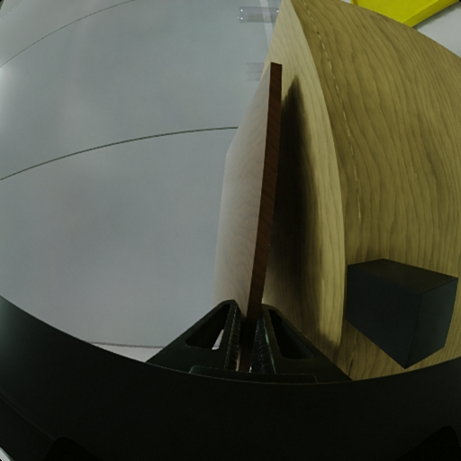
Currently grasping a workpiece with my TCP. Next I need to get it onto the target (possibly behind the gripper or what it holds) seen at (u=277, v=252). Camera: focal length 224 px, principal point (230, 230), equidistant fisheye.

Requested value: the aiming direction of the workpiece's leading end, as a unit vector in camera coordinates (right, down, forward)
[0.99, 0.10, 0.14]
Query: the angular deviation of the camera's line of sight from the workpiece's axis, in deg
81
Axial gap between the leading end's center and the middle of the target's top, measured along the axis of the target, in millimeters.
28 mm
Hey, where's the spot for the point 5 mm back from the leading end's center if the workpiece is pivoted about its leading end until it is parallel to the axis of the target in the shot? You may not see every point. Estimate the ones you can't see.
(227, 234)
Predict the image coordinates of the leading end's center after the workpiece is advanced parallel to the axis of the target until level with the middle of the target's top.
(275, 230)
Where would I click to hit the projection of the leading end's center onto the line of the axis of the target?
(236, 256)
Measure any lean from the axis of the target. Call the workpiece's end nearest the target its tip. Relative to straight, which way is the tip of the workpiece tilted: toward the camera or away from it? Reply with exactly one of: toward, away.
away
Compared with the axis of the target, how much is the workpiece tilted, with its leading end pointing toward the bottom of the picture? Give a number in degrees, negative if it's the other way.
10
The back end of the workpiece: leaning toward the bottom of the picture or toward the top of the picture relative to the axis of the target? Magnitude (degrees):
10° up
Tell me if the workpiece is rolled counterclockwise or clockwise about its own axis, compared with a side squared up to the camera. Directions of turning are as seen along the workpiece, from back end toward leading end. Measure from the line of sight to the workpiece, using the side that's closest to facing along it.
clockwise
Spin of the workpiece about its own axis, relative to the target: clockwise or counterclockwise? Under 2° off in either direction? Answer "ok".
ok
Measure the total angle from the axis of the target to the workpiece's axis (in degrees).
13
